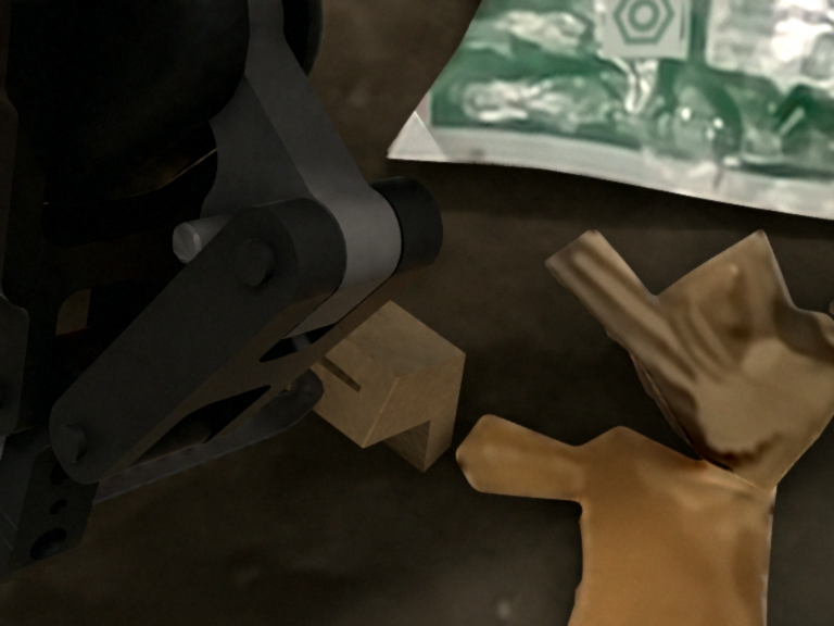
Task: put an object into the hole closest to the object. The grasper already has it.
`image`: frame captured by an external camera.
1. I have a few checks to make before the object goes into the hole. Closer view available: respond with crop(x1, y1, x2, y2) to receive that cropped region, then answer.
crop(240, 300, 390, 450)
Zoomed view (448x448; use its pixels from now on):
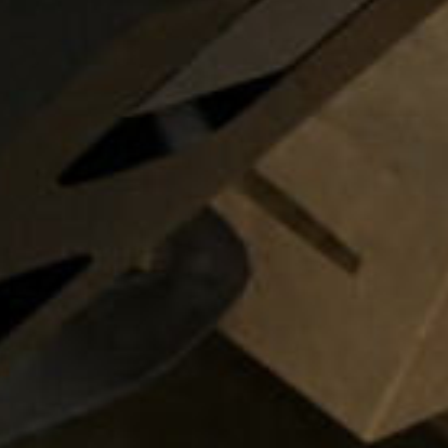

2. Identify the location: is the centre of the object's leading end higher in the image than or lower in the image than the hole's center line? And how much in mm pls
Lower, 1.3 mm

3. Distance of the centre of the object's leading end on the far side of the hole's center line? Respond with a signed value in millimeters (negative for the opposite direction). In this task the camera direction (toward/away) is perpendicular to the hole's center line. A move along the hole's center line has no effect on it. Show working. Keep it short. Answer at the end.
Leading end at (207, 207), hole at (242, 177)
Gap along the axis ≈ 3.1 mm
Pushed straight in, it lands at (231, 200)
Its miss has a component of 16.9 px to the far side
Scale that way ≈ 11.44 px/mm
Offset = 16.9 / 11.44 = 1.5 mm
Answer: 1.5

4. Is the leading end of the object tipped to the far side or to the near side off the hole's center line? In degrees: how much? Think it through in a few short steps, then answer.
If it were straight, the object would be seen about 35° from end-on
It's seen about 47° from end-on
Its tail end leans 47 - 35 = 12° to the far side, so its leading end points to the near side
Answer: Near side, 12°

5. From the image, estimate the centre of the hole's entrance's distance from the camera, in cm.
30.3 cm

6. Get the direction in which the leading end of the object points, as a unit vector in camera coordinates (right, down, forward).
[0.64, -0.21, 0.74]

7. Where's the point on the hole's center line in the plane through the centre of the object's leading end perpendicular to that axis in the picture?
(218, 184)
